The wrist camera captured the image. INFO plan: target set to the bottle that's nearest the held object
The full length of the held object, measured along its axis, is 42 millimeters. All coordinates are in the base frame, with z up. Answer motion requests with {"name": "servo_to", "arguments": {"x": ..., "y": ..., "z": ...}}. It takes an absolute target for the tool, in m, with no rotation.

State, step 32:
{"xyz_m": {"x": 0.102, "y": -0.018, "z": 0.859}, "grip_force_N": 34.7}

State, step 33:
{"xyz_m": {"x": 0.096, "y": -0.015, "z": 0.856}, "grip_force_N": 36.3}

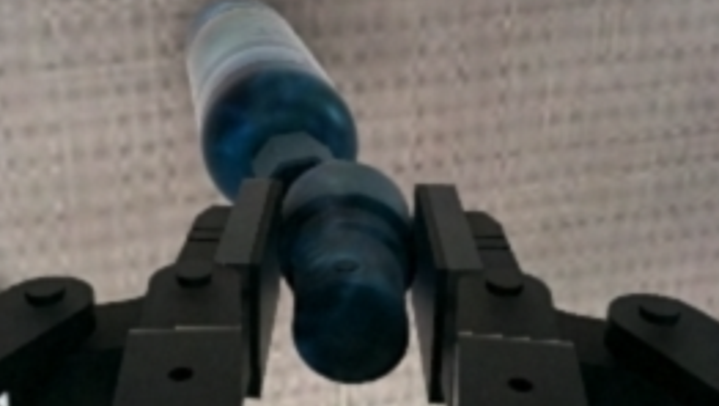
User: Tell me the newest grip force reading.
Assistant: 36.3 N
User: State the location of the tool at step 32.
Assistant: {"x": 0.102, "y": -0.018, "z": 0.859}
